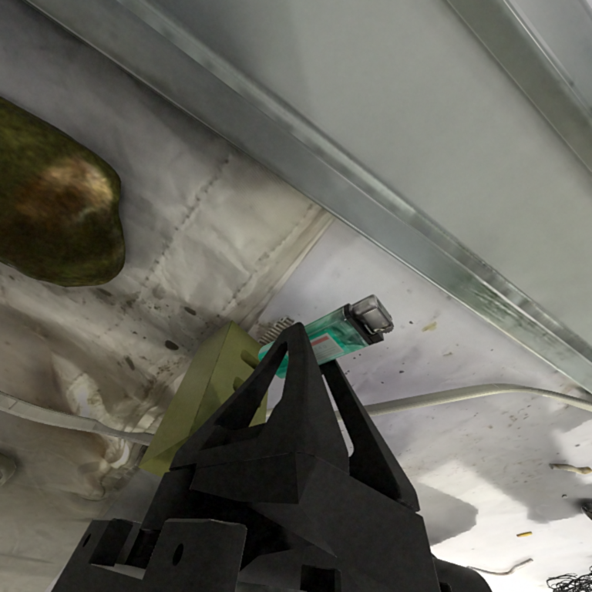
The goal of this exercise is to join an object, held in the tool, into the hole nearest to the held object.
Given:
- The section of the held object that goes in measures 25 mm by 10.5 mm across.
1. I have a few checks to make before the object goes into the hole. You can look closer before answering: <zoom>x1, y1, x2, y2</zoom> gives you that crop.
<zoom>210, 270, 440, 500</zoom>
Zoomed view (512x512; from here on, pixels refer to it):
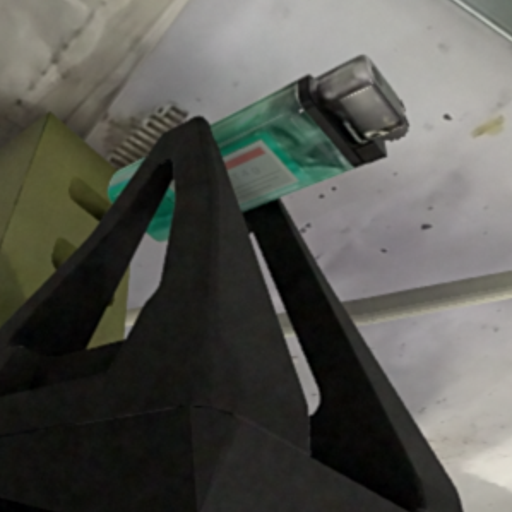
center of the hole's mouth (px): (85, 271)
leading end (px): (137, 208)
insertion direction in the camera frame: [-0.78, 0.57, 0.27]
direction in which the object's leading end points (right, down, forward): [-0.75, 0.45, 0.48]
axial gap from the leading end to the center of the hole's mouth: 26.0 mm
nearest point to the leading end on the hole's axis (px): (150, 231)
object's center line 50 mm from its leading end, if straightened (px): (278, 116)
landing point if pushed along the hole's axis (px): (74, 249)

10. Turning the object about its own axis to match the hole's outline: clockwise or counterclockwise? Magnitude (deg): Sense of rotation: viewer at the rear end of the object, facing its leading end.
counterclockwise, 3°

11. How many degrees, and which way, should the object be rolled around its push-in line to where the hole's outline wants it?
3° counterclockwise.

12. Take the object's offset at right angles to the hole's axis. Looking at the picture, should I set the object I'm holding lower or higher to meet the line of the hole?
lower

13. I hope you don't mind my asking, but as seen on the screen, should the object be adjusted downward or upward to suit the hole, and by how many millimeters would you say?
Downward, 7.3 mm

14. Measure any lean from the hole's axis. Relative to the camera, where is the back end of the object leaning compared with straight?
Toward the camera

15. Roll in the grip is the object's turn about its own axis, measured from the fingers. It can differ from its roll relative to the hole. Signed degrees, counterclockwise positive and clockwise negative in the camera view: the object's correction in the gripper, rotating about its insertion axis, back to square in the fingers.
6°

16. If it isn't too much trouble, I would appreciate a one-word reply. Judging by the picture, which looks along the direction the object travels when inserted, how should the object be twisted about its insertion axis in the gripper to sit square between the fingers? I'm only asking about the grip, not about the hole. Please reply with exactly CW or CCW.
CCW

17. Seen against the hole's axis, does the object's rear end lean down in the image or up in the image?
down
